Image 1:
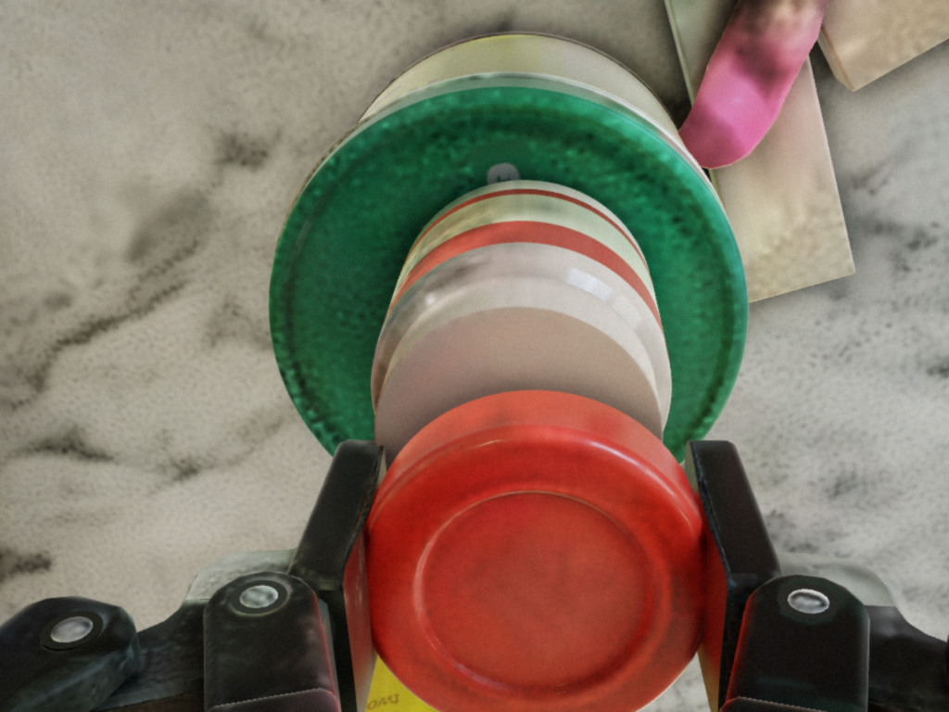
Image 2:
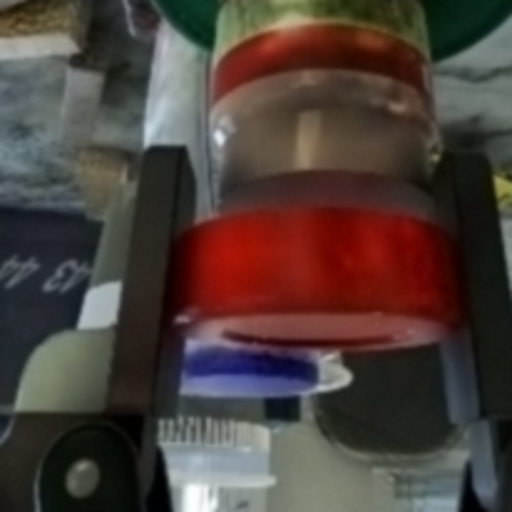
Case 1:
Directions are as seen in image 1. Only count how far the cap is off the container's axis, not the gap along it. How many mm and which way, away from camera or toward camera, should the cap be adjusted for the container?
10.2 mm toward the camera.
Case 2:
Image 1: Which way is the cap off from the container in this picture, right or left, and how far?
Right, 2.8 mm
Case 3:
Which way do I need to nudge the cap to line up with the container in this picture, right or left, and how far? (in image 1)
Left, 2.8 mm
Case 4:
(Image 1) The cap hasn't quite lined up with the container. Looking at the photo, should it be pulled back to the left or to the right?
It should be pulled back to the left.
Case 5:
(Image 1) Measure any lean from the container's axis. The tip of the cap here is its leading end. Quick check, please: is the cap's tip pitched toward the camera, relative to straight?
No
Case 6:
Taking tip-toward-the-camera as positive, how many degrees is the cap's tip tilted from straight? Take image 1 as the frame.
-4 degrees
